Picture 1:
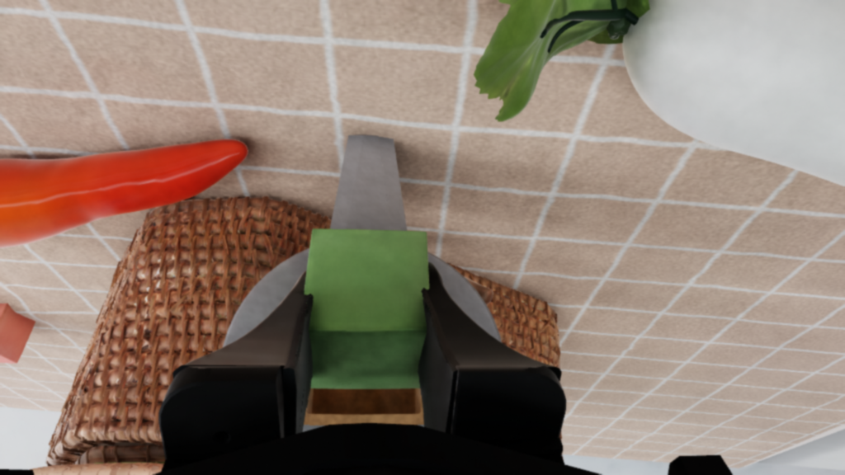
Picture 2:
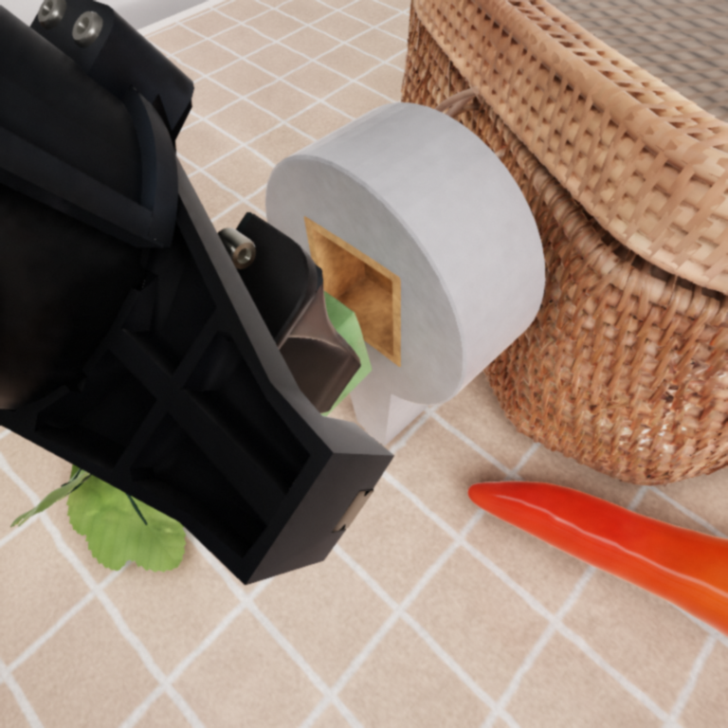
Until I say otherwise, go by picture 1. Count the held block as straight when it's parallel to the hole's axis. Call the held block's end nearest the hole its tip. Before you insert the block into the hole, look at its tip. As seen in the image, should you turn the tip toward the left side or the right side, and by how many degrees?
The left side, 2 degrees
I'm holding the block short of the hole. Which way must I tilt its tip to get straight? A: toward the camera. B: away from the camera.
B
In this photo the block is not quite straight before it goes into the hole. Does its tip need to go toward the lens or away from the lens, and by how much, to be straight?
Away from the lens, 10°
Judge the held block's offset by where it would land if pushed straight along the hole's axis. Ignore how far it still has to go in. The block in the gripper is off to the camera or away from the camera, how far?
Away from the camera, 2.2 mm.
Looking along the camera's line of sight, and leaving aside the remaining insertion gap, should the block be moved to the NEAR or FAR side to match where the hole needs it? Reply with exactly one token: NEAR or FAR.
NEAR
